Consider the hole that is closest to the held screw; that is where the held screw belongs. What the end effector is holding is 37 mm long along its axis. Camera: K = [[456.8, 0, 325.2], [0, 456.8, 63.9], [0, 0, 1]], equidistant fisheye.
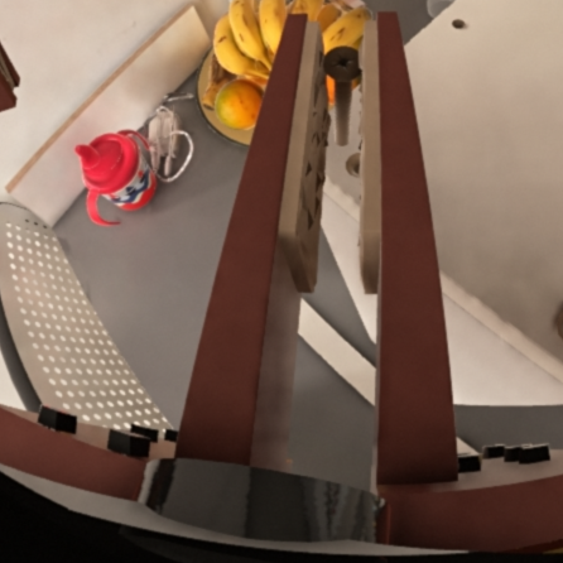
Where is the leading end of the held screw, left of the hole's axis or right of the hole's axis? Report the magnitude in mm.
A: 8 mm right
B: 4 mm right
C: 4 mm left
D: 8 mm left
C
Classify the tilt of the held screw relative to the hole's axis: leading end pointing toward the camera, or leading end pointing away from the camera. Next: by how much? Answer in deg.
9 degrees away
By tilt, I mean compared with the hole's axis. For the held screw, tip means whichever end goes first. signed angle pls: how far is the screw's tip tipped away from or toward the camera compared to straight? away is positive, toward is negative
+9°
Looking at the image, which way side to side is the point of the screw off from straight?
Left
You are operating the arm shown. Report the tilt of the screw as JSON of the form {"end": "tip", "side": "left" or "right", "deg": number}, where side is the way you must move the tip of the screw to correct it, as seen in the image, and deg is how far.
{"end": "tip", "side": "right", "deg": 6}
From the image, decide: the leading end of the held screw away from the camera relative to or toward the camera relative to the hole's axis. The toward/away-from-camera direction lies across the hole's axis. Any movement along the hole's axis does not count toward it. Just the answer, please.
toward
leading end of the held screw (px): x=342, y=147
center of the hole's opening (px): x=359, y=164
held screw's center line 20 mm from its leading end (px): x=342, y=108
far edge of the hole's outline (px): x=357, y=154
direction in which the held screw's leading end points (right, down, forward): [0.02, 0.56, 0.83]
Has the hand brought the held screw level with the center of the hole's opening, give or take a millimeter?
no
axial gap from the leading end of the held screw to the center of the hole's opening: 13 mm
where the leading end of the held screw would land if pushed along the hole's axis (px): x=347, y=173
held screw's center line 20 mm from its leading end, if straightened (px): x=330, y=96
